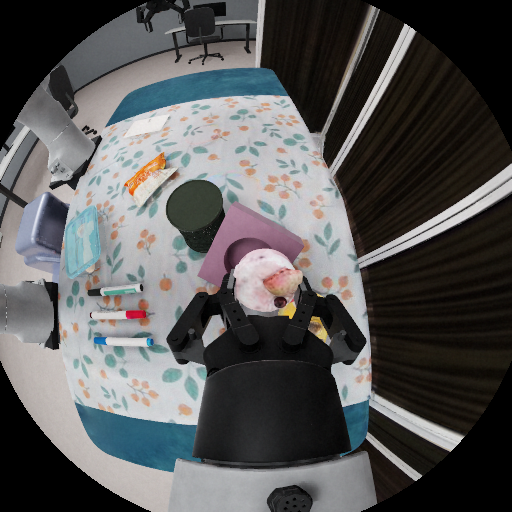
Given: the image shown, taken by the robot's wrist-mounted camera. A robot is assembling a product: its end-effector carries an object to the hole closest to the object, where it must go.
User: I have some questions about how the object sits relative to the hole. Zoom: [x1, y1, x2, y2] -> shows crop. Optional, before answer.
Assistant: [220, 200, 350, 330]
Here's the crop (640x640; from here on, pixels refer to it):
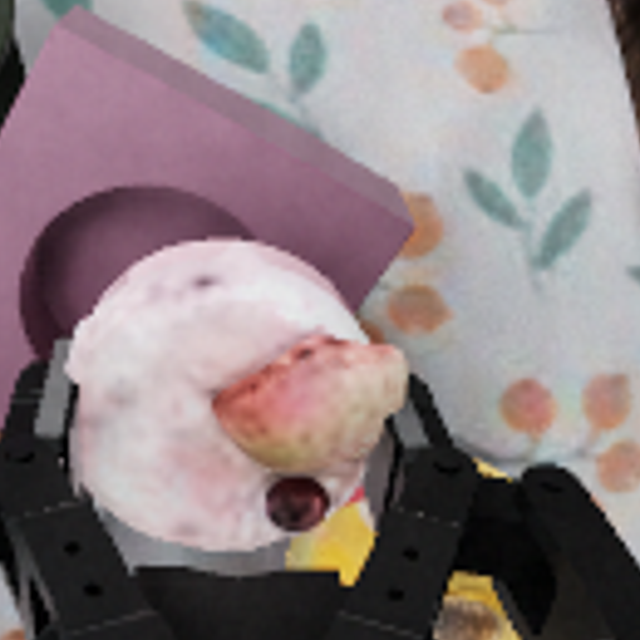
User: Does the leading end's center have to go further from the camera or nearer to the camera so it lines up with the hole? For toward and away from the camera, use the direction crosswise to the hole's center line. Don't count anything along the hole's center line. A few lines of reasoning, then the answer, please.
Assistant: Leading end at (222, 361), hole at (148, 309)
Gap along the axis ≈ 35.3 mm
Pushed straight in, it lands at (225, 291)
Its miss has a component of 27.6 px nearer to the camera
Scale that way ≈ 3.45 px/mm
Offset = 27.6 / 3.45 = 8.0 mm
So: further
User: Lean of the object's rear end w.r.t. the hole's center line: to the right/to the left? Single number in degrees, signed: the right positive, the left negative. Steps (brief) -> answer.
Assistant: Leading end at (222, 361)
30 mm back along its center line: (220, 444)
If it were straight, that would be at (219, 439)
The difference has a component of 2.3 px to the right
At about 5.09 px/mm, that's 2.3 / 5.09 = 0.5 mm
Its rear end leans asin(0.5 / 30) = 1° that way, so its leading end points to the left
So: +1
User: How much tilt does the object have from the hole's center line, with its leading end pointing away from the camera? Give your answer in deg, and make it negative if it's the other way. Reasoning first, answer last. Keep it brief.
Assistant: Leading end at (222, 361)
30 mm back along its center line: (220, 444)
If it were straight, that would be at (219, 439)
The difference has a component of 5.0 px further from the camera
At about 4.14 px/mm, that's 5.0 / 4.14 = 1.2 mm
Its rear end leans asin(1.2 / 30) = 2° that way, so its leading end points nearer to the camera
So: -2
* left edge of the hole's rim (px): (18, 293)
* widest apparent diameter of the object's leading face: 274 px
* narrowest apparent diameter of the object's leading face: 229 px
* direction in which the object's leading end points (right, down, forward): [0.05, -0.47, 0.88]
